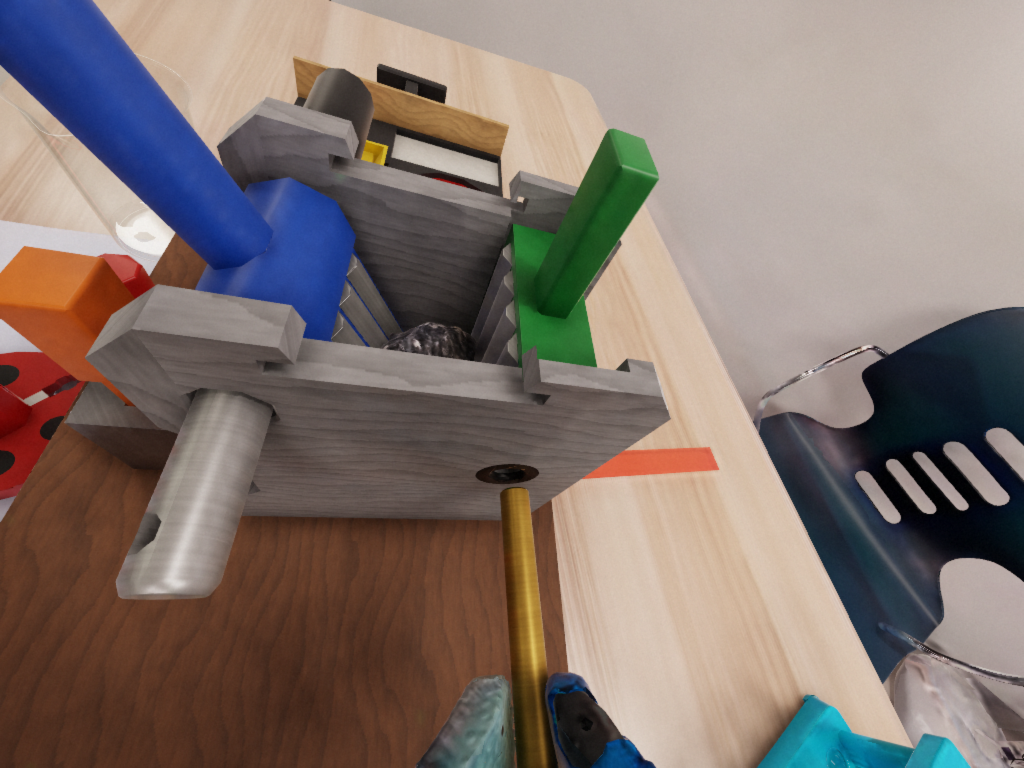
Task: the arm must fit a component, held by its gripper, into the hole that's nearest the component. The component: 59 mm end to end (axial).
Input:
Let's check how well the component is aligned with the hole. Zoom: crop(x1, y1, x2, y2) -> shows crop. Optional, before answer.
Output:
crop(420, 410, 600, 590)
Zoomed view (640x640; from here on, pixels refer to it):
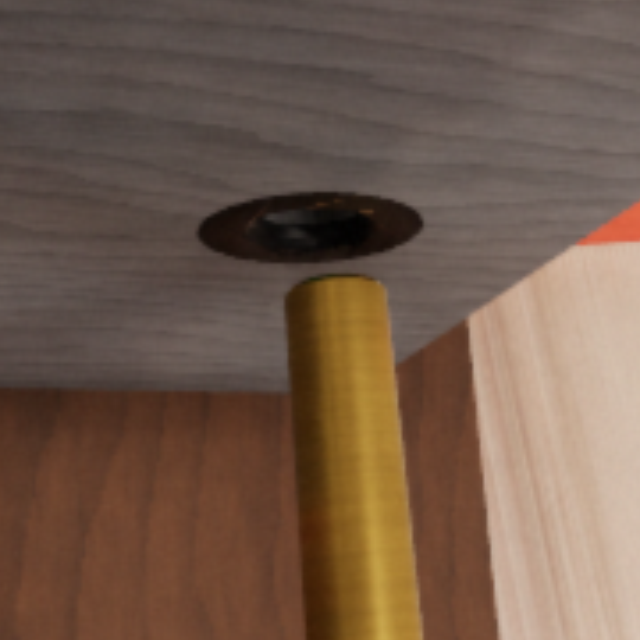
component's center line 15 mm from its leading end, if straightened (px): (340, 494)
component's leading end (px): (334, 288)
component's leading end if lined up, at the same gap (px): (312, 287)
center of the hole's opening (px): (311, 228)
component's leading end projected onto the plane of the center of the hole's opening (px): (333, 229)
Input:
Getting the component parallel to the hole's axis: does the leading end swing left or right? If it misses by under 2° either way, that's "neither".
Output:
right
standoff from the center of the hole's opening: 5 mm
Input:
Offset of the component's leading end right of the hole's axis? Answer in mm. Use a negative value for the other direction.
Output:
2
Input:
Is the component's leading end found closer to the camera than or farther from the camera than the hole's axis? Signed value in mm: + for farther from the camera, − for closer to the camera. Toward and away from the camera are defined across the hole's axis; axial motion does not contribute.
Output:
0
